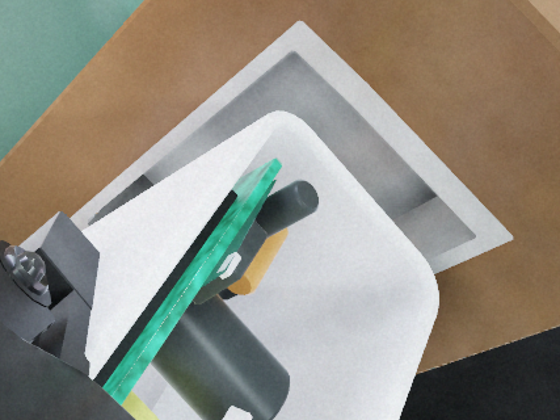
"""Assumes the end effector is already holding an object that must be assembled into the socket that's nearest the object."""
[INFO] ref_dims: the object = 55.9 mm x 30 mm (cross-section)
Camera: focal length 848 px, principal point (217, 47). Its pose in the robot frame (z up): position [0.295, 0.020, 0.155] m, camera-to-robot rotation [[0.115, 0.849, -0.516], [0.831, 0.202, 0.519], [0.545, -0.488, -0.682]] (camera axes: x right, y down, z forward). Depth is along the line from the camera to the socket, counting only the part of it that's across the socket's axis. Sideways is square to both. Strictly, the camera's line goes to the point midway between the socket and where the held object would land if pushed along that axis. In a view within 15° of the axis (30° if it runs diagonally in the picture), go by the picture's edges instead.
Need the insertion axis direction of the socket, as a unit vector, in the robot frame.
[-0.74, 0.67, 0.00]
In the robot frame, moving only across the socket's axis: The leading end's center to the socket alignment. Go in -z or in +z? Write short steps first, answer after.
Move right ≈ 0.8 mm, along [0.64, 0.72, 0.27]
Move away from the camera ≈ -3.1 mm, along [0.18, 0.20, -0.96]
z: 0.8 × 0.27 + -3.1 × -0.96 = 3.2 mm
Answer: +z
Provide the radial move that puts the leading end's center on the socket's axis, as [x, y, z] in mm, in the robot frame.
[-0.1, -0.1, 3.2]
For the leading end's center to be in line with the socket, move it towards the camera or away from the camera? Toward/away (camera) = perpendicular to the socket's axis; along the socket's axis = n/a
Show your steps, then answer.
Leading end at (222, 259), socket at (250, 228)
Gap along the axis ≈ 4.7 mm
Pushed straight in, it lands at (238, 236)
Its miss has a component of 14.0 px away from the camera
Scale that way ≈ 4.5 px/mm
Offset = 14.0 / 4.5 = 3.1 mm
Answer: towards
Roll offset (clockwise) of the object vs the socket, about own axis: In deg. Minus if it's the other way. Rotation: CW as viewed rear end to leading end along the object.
4
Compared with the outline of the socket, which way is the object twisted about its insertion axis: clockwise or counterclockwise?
It's twisted clockwise.
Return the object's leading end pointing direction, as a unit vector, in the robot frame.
[-0.75, 0.67, -0.02]
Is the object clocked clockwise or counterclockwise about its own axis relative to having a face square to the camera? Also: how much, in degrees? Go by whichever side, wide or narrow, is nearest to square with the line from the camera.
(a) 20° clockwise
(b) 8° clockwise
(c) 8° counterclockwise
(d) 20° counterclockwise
a
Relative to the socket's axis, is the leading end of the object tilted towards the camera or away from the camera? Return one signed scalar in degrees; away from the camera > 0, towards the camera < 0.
1
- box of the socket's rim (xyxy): [84, 47, 479, 356]
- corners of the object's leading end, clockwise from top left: (59, 247), (290, 103), (442, 275), (174, 370)
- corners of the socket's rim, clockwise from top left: (84, 222), (295, 47), (479, 236), (218, 356)
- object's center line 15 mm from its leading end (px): (168, 340)
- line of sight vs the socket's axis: 51°
